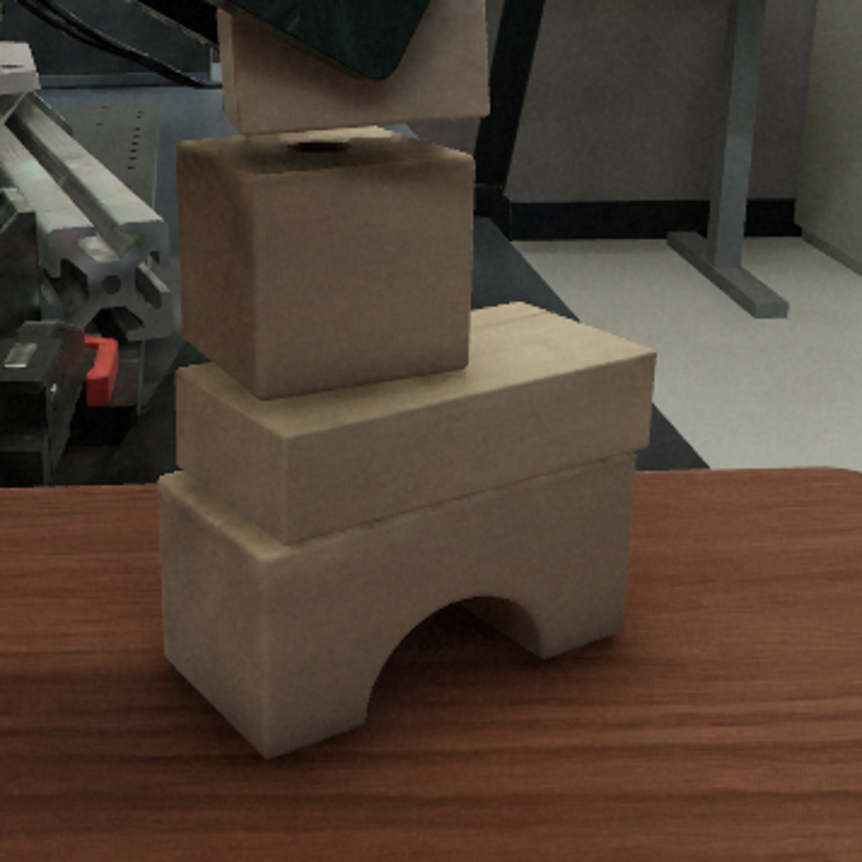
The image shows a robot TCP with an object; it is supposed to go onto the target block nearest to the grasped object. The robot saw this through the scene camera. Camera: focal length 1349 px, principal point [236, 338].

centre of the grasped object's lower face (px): [347, 118]
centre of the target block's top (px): [319, 146]
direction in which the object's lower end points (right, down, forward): [0.07, 0.97, 0.23]
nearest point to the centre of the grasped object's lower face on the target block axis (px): [319, 110]
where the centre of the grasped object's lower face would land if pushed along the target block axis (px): [347, 156]
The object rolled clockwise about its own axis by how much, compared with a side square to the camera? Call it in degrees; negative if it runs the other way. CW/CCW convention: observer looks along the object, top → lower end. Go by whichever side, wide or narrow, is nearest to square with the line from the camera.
-9
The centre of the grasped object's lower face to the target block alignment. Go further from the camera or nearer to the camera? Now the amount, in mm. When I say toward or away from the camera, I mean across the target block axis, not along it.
further, 7.3 mm
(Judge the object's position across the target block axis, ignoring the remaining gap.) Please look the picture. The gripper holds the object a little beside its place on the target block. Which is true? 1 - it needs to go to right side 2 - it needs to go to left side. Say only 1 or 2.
2
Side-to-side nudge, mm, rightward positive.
-3.6 mm
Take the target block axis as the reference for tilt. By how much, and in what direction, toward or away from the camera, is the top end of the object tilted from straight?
4° away from the camera
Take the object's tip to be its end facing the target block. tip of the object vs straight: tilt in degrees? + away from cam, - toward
-4°
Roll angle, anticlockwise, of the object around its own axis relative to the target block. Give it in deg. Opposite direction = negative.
-17
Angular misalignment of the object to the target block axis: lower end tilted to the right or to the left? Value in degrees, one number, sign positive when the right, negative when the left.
+3
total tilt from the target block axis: 5°
